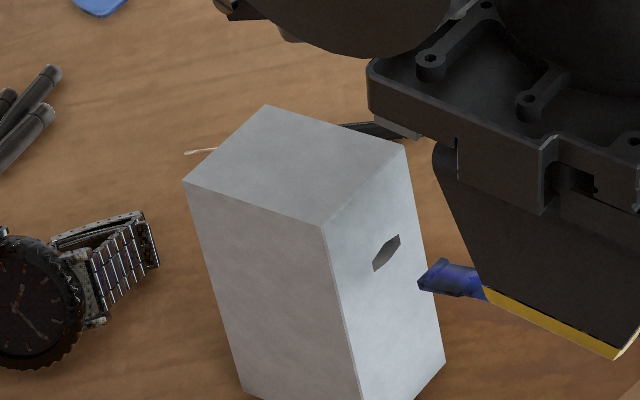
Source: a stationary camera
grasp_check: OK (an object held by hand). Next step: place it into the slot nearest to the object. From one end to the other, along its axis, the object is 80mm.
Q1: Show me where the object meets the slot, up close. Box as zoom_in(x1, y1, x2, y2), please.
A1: zoom_in(350, 180, 550, 380)
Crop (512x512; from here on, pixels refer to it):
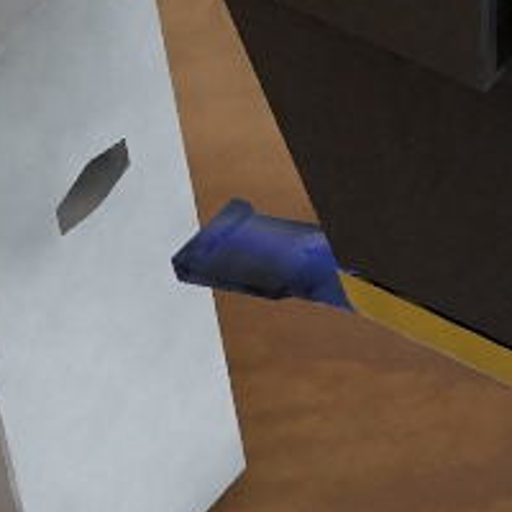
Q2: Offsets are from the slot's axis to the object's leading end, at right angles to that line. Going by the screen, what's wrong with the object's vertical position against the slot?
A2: It's low
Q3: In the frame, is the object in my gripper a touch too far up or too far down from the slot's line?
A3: down
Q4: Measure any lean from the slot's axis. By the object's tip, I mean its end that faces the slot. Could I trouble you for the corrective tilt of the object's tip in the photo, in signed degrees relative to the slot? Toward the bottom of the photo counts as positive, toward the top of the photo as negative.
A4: -5°
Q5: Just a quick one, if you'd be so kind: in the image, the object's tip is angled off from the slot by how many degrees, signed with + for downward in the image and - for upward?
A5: +5°
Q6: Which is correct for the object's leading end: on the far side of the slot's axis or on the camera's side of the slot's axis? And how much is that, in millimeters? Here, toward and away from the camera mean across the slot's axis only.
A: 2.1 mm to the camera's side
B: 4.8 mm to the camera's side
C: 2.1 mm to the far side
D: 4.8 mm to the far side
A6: B
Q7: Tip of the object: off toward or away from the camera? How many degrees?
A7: Away, 7°
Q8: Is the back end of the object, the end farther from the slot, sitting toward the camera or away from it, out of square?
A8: Toward the camera
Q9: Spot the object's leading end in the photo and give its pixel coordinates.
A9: [204, 238]
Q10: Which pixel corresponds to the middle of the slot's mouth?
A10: [93, 185]
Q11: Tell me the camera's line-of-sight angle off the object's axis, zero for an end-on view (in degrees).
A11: 53°
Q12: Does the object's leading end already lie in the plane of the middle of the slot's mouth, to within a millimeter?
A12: No
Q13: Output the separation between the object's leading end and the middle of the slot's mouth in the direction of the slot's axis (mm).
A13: 17.6 mm
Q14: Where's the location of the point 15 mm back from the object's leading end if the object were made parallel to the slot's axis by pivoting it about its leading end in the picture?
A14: [329, 281]
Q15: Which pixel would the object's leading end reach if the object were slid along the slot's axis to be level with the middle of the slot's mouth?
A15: [65, 190]
